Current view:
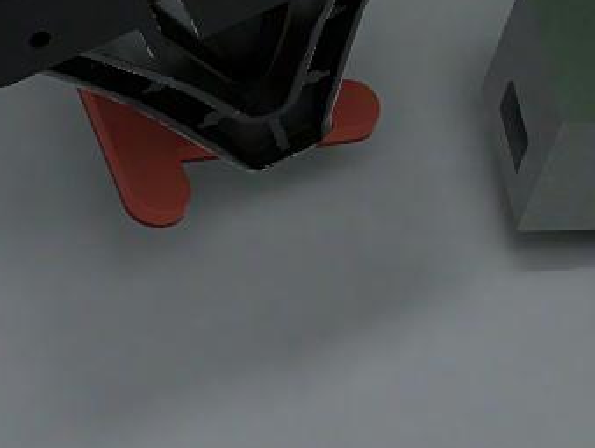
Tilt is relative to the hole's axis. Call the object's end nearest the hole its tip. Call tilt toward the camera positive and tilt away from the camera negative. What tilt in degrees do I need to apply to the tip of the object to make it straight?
+9°
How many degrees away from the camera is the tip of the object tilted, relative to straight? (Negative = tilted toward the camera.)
9°
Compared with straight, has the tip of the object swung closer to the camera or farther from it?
farther
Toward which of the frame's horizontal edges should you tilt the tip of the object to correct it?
Toward the bottom edge
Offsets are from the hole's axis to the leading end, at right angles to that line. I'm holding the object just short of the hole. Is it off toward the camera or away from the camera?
It's off away from the camera.
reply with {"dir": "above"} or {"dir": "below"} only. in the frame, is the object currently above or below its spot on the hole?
{"dir": "above"}
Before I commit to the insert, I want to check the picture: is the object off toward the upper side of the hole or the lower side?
It's off toward the upper side in the picture.
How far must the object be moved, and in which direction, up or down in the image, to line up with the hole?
3.0 mm down
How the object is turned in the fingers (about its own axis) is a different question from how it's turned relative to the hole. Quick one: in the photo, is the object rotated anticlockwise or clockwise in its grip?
It's rotated clockwise in its grip.
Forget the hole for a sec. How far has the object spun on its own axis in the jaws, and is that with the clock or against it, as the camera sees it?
5 degrees with the clock
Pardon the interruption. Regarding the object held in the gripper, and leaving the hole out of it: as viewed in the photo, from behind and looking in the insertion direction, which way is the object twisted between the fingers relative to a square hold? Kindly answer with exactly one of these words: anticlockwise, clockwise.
clockwise
